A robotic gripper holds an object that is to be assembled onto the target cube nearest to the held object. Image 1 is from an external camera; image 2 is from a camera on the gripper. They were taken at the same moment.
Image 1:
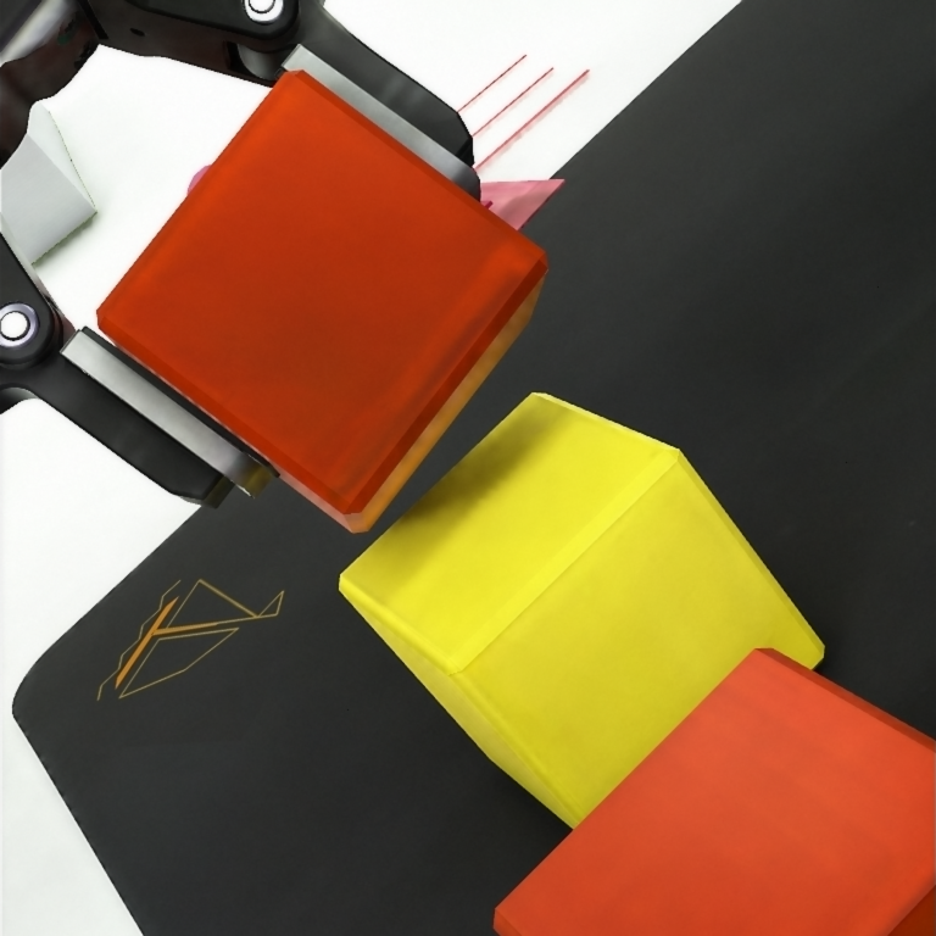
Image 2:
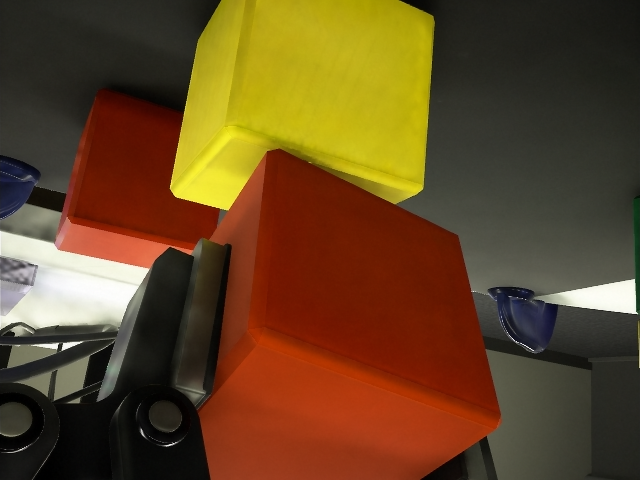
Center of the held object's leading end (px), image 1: (452, 409)
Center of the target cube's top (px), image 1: (493, 515)
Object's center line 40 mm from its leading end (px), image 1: (255, 259)
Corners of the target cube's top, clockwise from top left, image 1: (332, 577), (534, 385), (674, 445), (445, 667)
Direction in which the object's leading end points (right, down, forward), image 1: [0.80, 0.60, -0.03]
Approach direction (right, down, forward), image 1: [0.57, 0.70, 0.44]
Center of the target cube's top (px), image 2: (287, 195)
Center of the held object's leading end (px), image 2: (315, 258)
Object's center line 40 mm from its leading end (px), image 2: (313, 404)
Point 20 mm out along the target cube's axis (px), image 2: (277, 273)
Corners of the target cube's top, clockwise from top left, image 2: (228, 134), (424, 194), (328, 237), (169, 196)
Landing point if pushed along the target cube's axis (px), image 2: (322, 196)
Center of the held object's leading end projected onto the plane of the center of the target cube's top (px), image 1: (507, 478)
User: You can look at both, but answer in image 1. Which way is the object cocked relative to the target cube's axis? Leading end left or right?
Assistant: Right
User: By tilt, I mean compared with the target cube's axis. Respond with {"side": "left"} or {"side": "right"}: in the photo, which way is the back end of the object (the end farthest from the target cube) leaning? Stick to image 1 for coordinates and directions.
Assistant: {"side": "left"}
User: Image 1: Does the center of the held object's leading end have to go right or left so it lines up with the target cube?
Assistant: Left
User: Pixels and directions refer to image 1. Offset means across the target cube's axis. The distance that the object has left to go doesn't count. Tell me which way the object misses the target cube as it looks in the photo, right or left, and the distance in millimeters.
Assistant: Right, 5.5 millimeters
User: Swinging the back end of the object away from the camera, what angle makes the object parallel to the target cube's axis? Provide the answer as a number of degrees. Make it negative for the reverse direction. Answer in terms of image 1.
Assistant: -28
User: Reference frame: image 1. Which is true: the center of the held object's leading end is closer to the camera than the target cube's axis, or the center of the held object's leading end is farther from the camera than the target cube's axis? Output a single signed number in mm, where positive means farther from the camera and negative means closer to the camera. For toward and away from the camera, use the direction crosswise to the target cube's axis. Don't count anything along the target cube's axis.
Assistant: 7.1
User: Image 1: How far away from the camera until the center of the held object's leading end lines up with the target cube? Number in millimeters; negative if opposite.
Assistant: -7.1
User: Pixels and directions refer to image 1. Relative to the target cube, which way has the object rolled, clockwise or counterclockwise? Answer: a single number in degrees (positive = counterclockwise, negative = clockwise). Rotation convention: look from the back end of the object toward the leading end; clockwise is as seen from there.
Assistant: -2
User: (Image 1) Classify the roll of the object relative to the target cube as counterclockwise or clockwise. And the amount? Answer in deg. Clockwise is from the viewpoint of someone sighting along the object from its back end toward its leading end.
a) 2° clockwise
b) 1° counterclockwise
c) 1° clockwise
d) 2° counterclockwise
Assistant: a
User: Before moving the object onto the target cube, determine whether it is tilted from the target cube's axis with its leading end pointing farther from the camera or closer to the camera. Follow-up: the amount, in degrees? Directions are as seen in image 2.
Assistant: Farther, 31°
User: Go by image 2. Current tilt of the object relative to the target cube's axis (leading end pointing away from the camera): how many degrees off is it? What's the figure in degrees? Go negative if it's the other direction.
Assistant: 31
